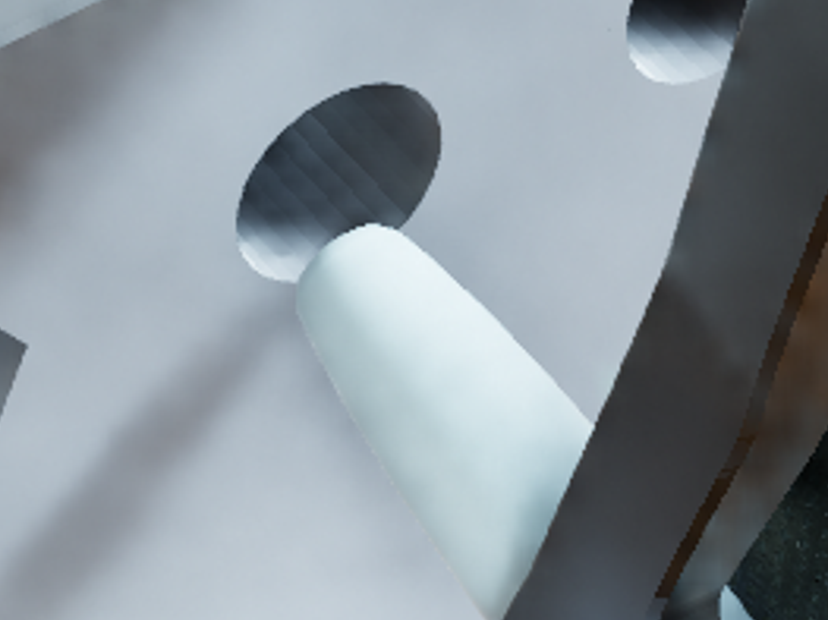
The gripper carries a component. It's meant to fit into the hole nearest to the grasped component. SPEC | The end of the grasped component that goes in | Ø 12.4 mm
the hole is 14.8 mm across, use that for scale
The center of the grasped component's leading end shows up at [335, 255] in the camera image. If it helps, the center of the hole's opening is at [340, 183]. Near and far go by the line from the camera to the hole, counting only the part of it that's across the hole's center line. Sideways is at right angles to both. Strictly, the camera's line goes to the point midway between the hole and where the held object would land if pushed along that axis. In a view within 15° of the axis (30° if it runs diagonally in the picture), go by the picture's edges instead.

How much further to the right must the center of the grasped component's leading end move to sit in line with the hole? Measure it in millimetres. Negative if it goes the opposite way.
3.2
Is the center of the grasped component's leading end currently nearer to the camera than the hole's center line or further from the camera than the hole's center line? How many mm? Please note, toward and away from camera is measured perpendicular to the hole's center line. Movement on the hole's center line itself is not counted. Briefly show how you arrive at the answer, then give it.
Leading end at [335, 255], hole at [340, 183]
Gap along the axis ≈ 2.8 mm
Pushed straight in, it lands at [312, 229]
Its miss has a component of 14.7 px further from the camera
Scale that way ≈ 10.23 px/mm
Offset = 14.7 / 10.23 = 1.4 mm
Answer: Further, 1.4 mm
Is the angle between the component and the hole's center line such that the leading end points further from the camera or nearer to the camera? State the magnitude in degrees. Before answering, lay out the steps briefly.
If it were straight, the component would be seen about 52° from end-on
It's seen about 68° from end-on
Its rear end leans 68 - 52 = 16° further from the camera, so its leading end points nearer to the camera
Answer: Nearer, 16°
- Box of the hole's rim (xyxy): [236, 83, 441, 281]
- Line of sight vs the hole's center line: 51°
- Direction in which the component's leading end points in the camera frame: [-0.61, -0.70, 0.38]
